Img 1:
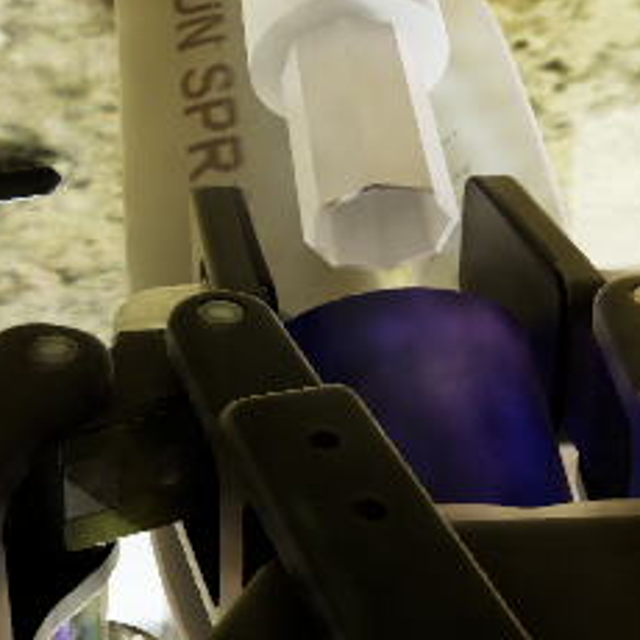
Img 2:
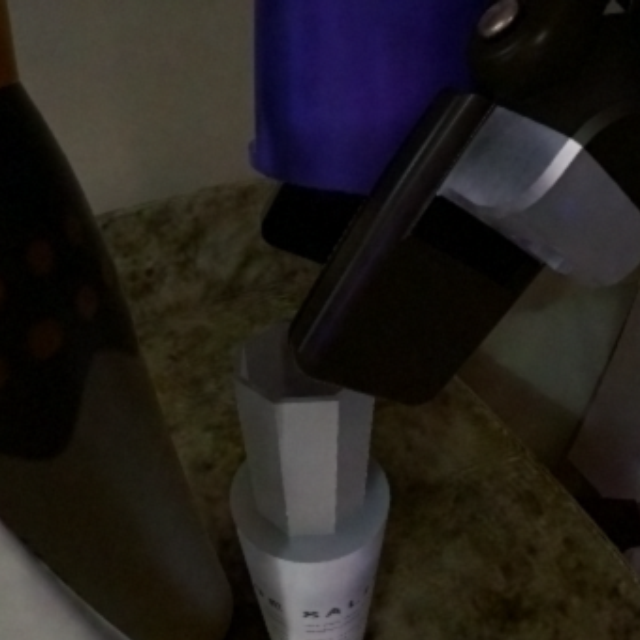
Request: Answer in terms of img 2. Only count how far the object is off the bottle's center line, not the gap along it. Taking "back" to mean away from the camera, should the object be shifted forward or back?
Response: forward
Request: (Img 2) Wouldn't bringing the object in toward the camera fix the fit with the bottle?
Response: Yes
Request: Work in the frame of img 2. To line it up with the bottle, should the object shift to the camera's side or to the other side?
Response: the camera's side
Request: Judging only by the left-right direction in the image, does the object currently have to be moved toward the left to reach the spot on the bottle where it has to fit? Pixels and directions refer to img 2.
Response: Yes
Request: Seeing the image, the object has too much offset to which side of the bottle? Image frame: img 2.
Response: The right
